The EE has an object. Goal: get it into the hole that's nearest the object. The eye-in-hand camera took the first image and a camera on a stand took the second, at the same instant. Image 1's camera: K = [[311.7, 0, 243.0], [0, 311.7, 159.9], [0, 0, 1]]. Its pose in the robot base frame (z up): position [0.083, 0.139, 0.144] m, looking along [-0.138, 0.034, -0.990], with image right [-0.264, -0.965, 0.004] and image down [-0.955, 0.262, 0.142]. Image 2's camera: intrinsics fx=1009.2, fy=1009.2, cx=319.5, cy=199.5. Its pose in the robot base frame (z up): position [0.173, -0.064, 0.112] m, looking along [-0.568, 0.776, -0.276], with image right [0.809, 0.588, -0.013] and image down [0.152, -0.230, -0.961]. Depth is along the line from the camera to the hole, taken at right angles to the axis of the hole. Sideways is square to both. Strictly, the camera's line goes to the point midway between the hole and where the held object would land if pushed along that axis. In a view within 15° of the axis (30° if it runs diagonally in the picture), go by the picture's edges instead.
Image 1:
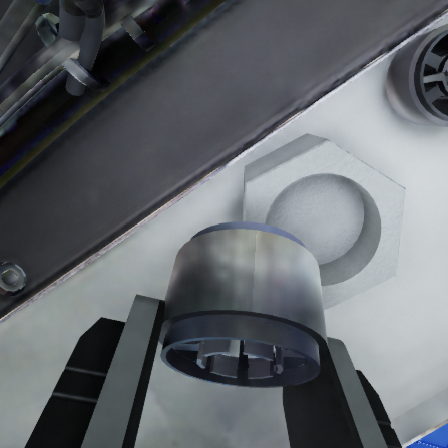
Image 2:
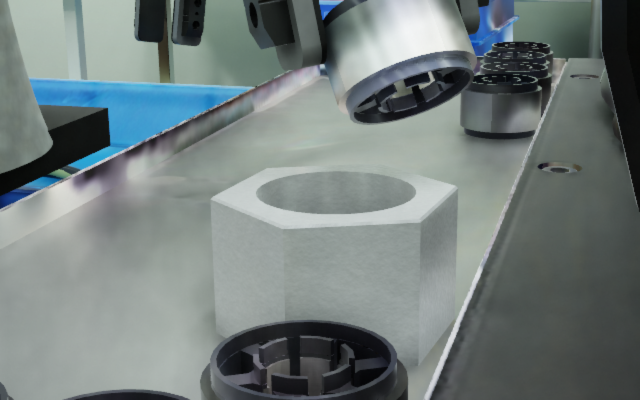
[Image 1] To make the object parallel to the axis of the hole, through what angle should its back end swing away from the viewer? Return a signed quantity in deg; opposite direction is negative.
-30.8
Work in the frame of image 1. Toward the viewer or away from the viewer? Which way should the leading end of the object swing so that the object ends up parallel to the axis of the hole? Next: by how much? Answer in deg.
away, 30.8°
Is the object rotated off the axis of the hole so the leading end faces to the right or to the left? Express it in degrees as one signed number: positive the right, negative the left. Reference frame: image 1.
15.3
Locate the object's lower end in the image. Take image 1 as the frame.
(247, 259)
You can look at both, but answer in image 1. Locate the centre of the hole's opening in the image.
(322, 231)
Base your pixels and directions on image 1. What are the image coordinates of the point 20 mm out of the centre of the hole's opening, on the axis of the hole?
(342, 259)
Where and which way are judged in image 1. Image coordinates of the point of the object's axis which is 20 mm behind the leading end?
(241, 344)
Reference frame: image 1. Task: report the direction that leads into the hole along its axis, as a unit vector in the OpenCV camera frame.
[0.00, -0.14, 0.99]
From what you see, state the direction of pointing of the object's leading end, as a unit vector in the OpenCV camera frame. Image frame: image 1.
[0.08, -0.67, 0.74]
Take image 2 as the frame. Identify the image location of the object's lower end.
(411, 97)
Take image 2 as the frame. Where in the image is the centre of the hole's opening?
(335, 191)
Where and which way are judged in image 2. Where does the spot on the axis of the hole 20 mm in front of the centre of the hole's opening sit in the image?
(335, 107)
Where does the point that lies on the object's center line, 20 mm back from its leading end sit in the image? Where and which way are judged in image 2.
(386, 24)
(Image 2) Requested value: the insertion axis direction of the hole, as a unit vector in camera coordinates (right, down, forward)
[0.01, 0.96, 0.28]
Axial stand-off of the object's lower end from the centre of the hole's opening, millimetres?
19 mm
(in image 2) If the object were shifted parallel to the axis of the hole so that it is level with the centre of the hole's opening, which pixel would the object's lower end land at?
(410, 173)
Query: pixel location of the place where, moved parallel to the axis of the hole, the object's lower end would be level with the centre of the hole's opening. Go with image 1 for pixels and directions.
(246, 231)
